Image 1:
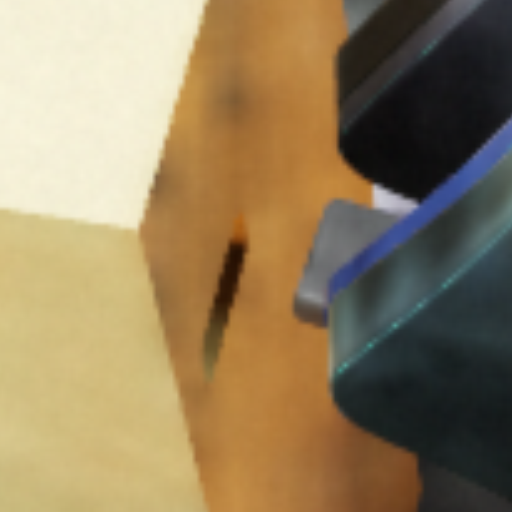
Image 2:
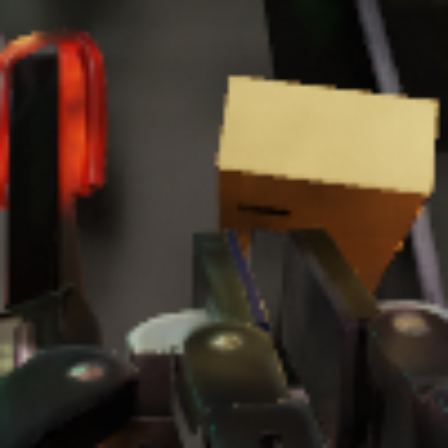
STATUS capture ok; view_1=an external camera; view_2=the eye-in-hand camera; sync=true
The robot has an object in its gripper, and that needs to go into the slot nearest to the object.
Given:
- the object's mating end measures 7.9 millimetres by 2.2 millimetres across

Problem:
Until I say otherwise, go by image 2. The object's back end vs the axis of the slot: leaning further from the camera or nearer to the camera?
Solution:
Further

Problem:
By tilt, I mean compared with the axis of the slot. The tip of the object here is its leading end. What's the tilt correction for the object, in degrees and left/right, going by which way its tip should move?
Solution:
2.5° left

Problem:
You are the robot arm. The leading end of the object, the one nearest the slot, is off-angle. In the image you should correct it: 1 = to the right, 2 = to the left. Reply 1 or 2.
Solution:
2

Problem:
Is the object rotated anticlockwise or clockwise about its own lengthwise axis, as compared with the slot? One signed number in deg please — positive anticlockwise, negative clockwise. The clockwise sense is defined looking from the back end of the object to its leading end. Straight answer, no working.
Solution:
-9.3

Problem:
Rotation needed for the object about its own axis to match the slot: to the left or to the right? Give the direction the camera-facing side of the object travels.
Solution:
Left

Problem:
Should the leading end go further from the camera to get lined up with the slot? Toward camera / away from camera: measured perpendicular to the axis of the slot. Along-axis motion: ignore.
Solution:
Yes
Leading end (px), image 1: [307, 254]
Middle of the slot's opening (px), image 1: [224, 296]
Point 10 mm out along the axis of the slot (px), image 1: [410, 325]
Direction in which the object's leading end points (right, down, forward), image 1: [-0.94, -0.27, 0.23]
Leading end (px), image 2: [274, 231]
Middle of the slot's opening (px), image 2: [264, 210]
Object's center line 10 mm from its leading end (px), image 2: [264, 286]
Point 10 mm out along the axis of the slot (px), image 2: [256, 263]
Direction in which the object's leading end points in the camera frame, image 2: [0.20, -0.96, 0.18]
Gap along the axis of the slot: 4.2 mm
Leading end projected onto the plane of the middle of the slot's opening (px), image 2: [277, 208]
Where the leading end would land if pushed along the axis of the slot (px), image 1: [230, 242]
